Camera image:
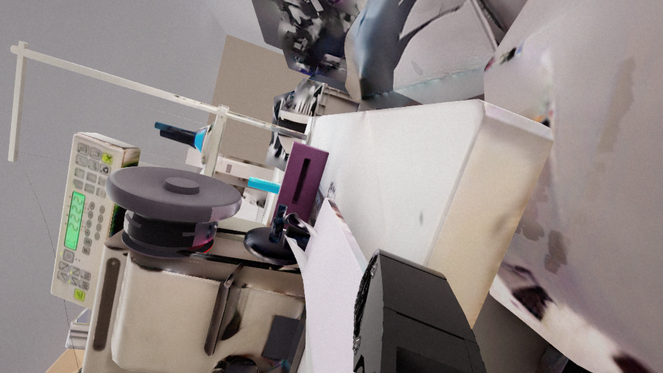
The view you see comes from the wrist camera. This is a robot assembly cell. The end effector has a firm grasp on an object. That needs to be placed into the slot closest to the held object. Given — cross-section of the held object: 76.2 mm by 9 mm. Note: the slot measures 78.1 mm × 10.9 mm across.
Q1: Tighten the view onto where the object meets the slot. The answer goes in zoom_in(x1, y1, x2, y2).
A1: zoom_in(150, 63, 460, 373)
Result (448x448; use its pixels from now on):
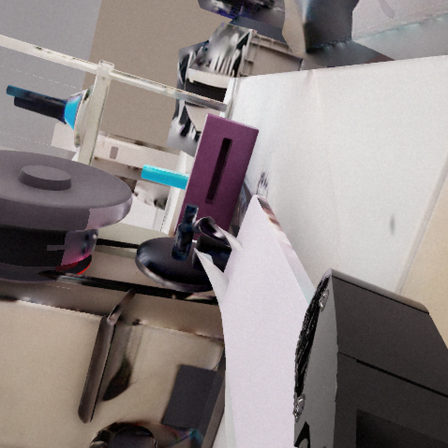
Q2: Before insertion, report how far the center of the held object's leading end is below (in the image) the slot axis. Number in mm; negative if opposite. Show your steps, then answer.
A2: Leading end at (240, 242), slot at (218, 171)
Gap along the axis ≈ 179.2 mm
Pushed straight in, it lands at (223, 181)
Its miss has a component of 9.7 px toward the bottom of the picture
Scale that way ≈ 0.87 px/mm
Offset = 9.7 / 0.87 = 11.1 mm
Final answer: 11.1
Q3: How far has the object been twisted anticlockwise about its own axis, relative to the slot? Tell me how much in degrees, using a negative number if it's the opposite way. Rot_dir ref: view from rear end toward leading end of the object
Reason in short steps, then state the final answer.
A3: Across its leading end, its midline runs from (234, 240) to (246, 244)
Matched to the slot, that would run from (234, 241) to (246, 243)
So it's rolled about 2° clockwise
Final answer: -2
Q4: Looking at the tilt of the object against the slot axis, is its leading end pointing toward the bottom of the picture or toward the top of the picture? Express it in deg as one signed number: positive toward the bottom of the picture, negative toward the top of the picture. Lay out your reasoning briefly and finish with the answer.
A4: Leading end at (240, 242)
50 mm back along its center line: (250, 278)
If it were straight, that would be at (250, 275)
The difference has a component of 3.2 px toward the bottom of the picture
At about 1.56 px/mm, that's 3.2 / 1.56 = 2.1 mm
Its rear end leans asin(2.1 / 50) = 2° that way, so its leading end points toward the top of the picture
Final answer: -2
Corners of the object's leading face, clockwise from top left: (252, 194), (264, 197), (230, 287), (218, 285)
